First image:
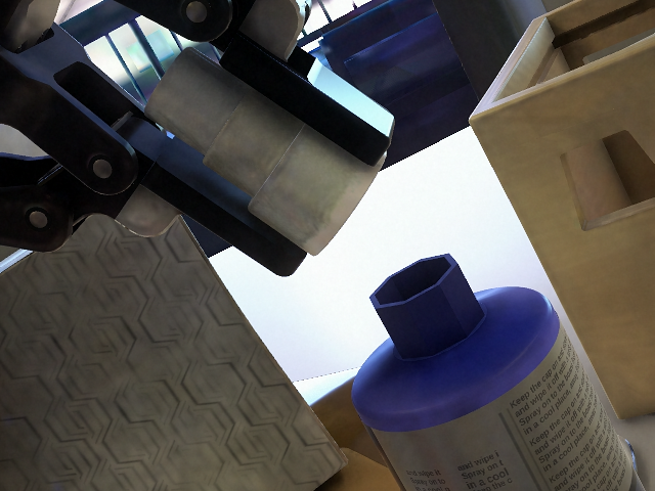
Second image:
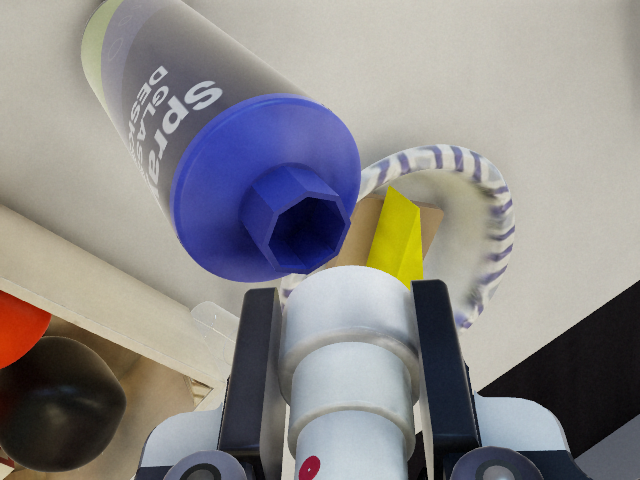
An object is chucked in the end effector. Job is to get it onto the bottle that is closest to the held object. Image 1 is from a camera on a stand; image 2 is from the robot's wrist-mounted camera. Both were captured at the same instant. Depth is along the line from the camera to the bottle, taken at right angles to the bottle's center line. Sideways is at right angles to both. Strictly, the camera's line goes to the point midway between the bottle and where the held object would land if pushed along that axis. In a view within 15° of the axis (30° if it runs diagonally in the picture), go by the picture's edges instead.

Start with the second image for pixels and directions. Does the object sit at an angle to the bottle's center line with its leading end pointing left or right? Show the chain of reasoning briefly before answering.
Leading end at [350, 318]
30 mm back along its center line: [353, 442]
If it were straight, that would be at [436, 420]
The difference has a component of 76.1 px left
At about 6.06 px/mm, that's 76.1 / 6.06 = 12.6 mm
Its tail end leans asin(12.6 / 30) = 25° that way, so its leading end points right
=> Right
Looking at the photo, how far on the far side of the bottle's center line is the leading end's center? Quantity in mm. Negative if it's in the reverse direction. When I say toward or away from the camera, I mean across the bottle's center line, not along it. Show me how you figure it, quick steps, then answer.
The second image: leading end at [350, 318], bottle at [308, 234]
The first image: leading end at [350, 204], bottle at [412, 280]
Let g be the gap along the axis, d the offset away from the second image's camera, and s the offset to the right in the second image
s ≈ -5.0 mm
In the second image it looks 18.2 mm out along the axis: 0.64 g + 0.77 d + 0.02 s = 18.2
In the first image it looks 20.4 mm out along the axis: 0.95 g - 0.32 d + 0.07 s = 20.4
Solving: g = 23.3 mm, d = 4.4 mm
=> +4.4
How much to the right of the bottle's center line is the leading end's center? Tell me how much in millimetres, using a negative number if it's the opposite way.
-5.0
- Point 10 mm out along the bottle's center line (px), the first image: [392, 242]
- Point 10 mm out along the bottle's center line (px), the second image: [328, 256]
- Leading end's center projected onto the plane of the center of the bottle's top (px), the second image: [301, 260]
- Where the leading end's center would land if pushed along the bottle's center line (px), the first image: [400, 295]
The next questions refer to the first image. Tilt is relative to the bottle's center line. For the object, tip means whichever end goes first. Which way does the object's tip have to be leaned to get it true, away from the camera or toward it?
Away
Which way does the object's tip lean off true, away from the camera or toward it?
Toward
